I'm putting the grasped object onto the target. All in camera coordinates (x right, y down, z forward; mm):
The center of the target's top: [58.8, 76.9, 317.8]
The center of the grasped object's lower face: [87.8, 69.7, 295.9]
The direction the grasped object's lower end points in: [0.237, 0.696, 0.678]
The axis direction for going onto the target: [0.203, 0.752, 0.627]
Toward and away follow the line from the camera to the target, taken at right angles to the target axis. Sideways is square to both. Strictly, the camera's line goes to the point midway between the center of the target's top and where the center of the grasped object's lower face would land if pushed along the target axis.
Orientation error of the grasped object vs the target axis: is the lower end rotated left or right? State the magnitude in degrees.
right, 1.6°
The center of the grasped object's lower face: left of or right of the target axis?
right
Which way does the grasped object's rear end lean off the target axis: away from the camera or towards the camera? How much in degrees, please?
towards, 4.5°
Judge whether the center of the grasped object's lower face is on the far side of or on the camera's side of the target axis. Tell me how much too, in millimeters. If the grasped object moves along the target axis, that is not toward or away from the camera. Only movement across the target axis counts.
camera's side, 8.6 mm
